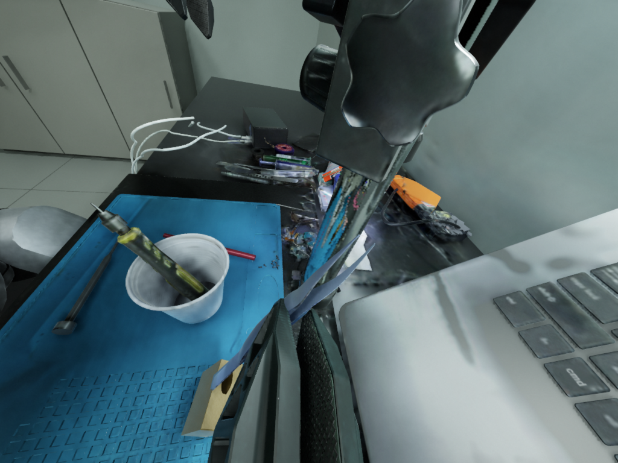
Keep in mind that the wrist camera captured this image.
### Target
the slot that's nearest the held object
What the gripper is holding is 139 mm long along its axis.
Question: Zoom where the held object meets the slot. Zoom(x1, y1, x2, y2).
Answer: zoom(170, 340, 270, 440)
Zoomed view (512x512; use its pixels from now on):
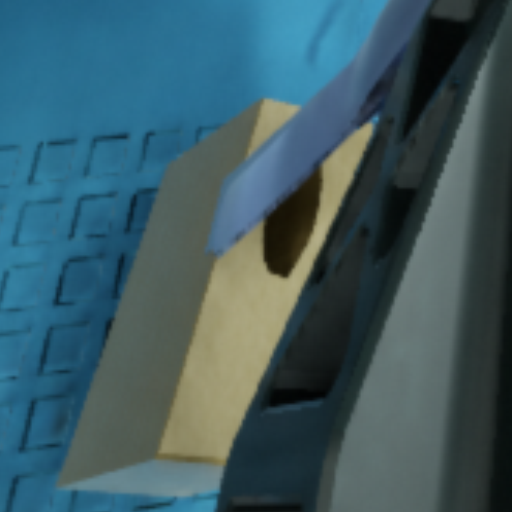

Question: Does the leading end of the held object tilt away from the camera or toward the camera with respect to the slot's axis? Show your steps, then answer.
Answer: If it were straight, the held object would be seen about 20° from end-on
It's seen about 23° from end-on
Its back end leans 23 - 20 = 3° away from the camera, so its leading end points toward the camera
Final answer: toward

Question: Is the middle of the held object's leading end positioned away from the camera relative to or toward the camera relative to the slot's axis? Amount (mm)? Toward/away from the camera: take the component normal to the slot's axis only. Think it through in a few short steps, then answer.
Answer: Leading end at (219, 217), slot at (293, 208)
Gap along the axis ≈ 1.7 mm
Pushed straight in, it lands at (213, 220)
Its miss has a component of 82.7 px toward the camera
Scale that way ≈ 8.83 px/mm
Offset = 82.7 / 8.83 = 9.4 mm
Final answer: toward, 9.4 mm

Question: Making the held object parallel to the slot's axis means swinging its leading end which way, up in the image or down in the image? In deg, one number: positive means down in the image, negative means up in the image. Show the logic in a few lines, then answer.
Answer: Leading end at (219, 217)
30 mm back along its center line: (319, 126)
If it were straight, that would be at (320, 157)
The difference has a component of 27.8 px up in the image
At about 9.97 px/mm, that's 27.8 / 9.97 = 2.8 mm
Its back end leans asin(2.8 / 30) = 5° that way, so its leading end points down in the image
Final answer: -5
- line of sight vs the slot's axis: 23 deg
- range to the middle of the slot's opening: 17.8 cm
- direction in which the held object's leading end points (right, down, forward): [-0.59, 0.67, 0.45]
